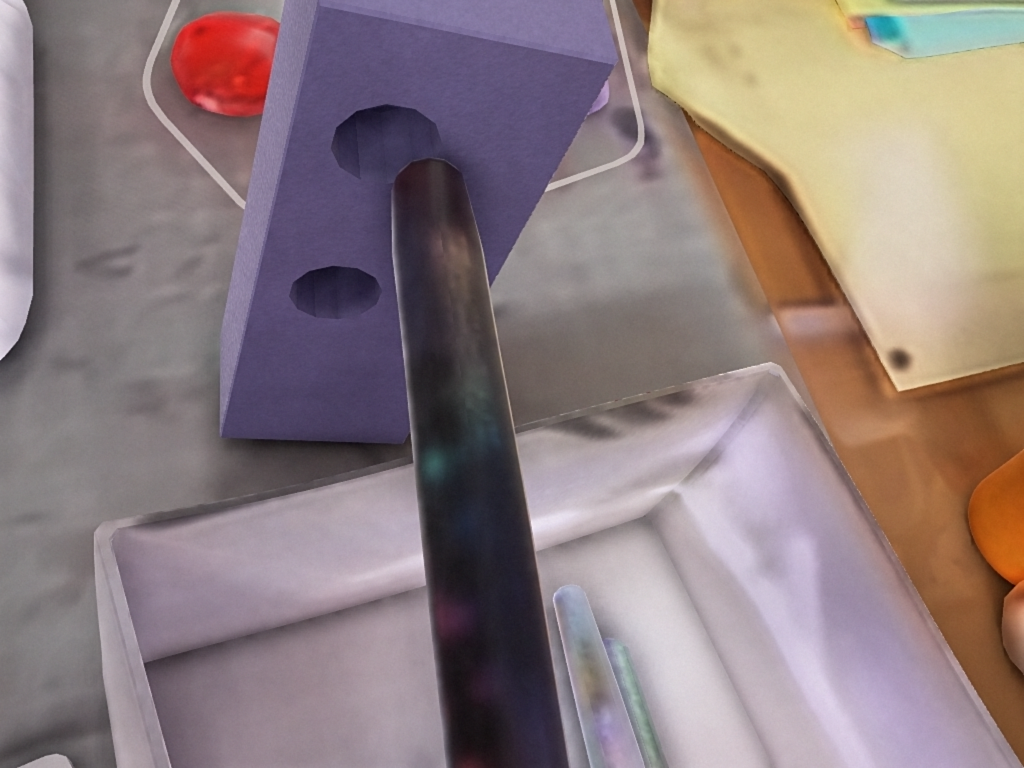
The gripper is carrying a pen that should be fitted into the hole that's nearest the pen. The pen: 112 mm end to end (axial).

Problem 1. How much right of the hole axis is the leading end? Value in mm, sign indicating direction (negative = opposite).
5
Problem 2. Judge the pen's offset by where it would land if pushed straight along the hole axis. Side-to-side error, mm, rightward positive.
5 mm
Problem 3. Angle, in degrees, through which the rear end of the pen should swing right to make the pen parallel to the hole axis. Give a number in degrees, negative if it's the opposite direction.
-0.3
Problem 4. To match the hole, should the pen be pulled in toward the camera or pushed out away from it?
Pulled in
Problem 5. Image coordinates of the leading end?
(427, 173)
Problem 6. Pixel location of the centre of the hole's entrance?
(386, 145)
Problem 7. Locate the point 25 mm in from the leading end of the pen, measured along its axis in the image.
(448, 331)
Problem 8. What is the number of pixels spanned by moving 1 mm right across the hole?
7.9
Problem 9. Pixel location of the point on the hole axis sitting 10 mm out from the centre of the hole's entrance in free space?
(393, 206)
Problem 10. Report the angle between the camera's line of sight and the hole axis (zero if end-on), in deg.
46.3
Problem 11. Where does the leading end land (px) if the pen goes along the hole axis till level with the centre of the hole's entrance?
(426, 166)
